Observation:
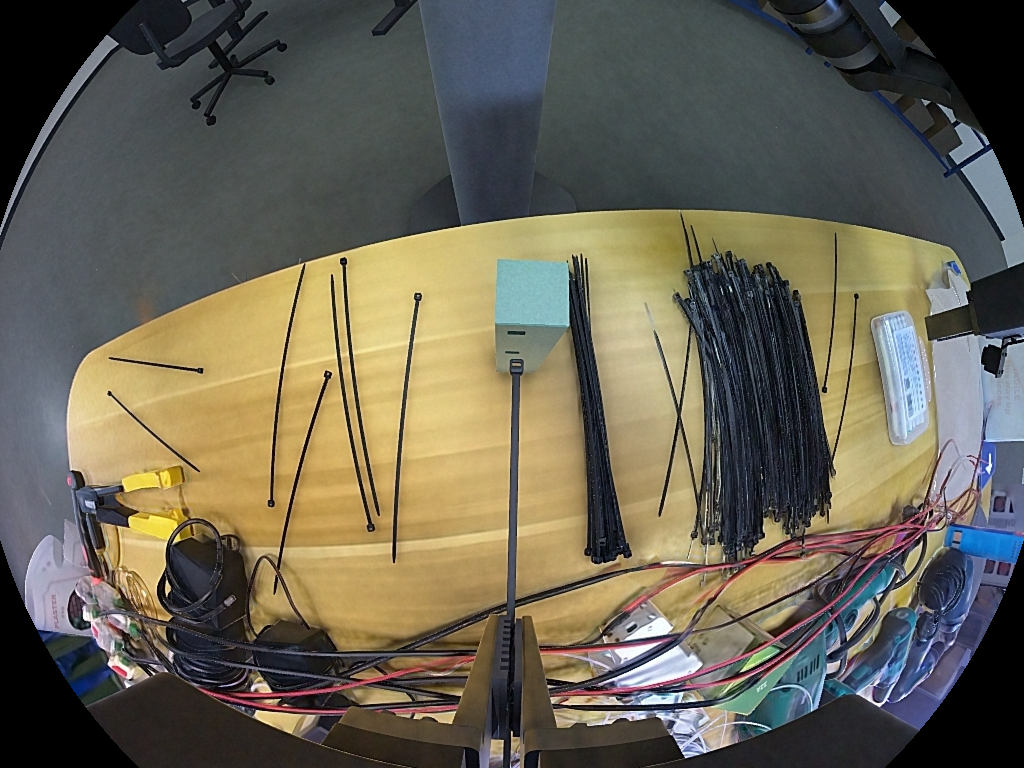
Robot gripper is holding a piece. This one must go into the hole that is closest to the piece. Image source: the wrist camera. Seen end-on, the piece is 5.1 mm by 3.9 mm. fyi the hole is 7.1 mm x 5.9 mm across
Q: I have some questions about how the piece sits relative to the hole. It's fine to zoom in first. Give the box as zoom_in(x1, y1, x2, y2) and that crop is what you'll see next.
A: zoom_in(470, 300, 600, 430)
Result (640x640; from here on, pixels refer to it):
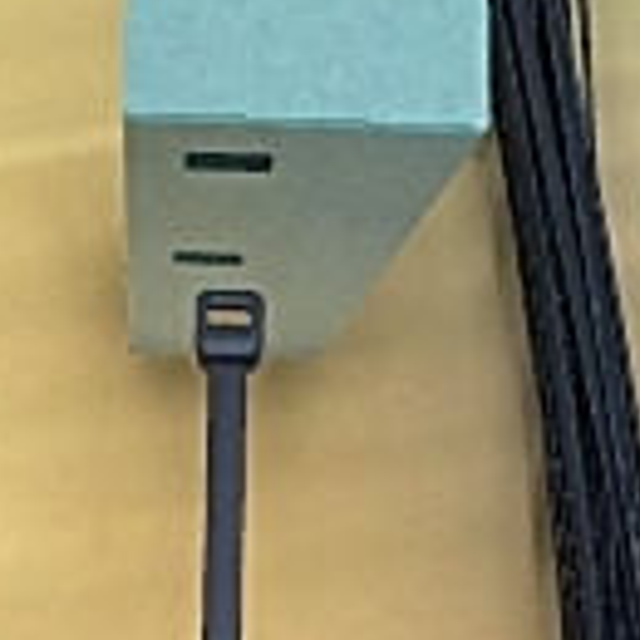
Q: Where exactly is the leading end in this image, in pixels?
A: (229, 297)
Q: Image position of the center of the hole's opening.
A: (228, 162)
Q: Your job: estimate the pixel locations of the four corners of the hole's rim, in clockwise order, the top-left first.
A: (184, 151), (275, 154), (269, 172), (182, 169)
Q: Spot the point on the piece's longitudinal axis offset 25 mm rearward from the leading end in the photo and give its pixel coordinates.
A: (222, 625)
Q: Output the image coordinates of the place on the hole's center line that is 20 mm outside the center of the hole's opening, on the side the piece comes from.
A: (221, 411)
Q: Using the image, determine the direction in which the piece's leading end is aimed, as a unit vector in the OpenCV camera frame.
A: [0.02, -0.95, 0.32]
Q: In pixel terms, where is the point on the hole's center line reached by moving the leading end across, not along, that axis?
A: (224, 312)
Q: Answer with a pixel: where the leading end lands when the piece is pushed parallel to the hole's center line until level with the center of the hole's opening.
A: (233, 140)
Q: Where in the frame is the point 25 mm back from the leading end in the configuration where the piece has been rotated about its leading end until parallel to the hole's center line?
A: (220, 632)
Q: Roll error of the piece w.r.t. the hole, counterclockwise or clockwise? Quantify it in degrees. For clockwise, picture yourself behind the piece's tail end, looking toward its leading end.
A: Can't tell exactly from this view: somewhere between 10.0° clockwise and 24.0° counterclockwise. I'd look again from closer, or from another side.
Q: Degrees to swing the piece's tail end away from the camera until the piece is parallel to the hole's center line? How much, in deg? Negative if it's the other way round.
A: +12.3
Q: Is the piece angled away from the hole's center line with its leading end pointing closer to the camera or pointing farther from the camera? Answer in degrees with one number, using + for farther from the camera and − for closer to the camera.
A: +12.3
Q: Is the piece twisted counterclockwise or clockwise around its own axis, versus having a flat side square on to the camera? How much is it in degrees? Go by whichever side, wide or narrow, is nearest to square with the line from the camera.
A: Unclear from this view: probably between 16.0° clockwise and 18.0° counterclockwise. I'd look again from closer, or from another side.
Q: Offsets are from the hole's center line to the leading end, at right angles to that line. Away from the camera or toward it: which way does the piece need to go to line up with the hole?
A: away
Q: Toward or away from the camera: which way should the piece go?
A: Away from the camera
